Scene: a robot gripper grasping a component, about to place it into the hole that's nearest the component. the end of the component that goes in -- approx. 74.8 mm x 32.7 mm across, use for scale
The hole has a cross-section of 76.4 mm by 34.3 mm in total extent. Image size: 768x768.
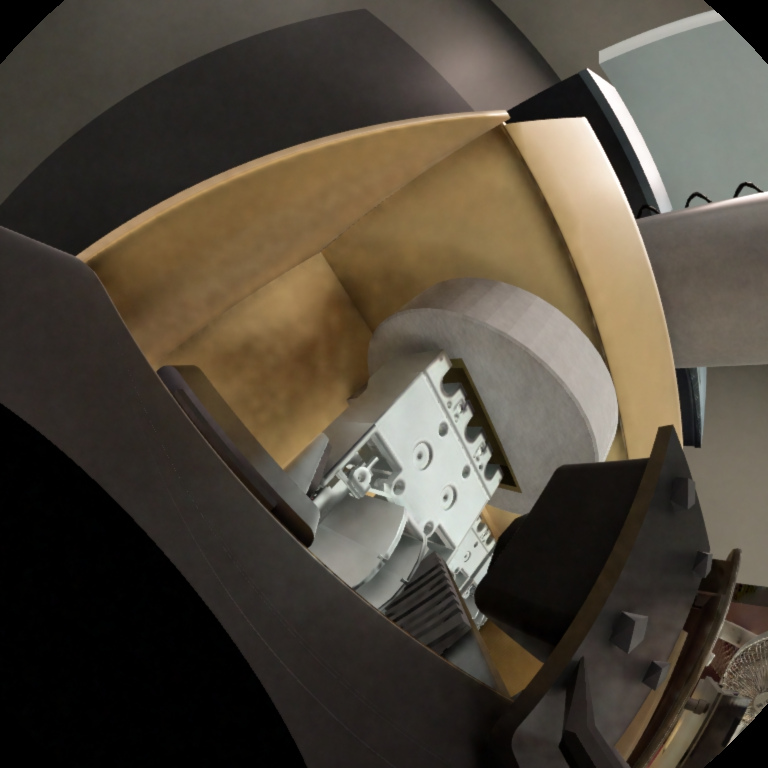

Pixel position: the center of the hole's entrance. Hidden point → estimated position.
(467, 431)
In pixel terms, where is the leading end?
(450, 419)
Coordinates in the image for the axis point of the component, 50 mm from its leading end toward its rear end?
(389, 497)
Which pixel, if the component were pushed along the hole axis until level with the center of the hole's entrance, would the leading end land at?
(455, 413)
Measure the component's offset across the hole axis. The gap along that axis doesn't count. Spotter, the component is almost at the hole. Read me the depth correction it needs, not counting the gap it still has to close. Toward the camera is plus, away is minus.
-6.2 mm
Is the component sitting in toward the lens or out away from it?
in
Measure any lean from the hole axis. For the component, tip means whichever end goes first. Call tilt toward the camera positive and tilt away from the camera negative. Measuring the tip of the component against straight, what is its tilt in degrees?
-5.2°
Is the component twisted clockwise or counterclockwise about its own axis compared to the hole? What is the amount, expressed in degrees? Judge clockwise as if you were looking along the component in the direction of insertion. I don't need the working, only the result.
counterclockwise, 0.1°
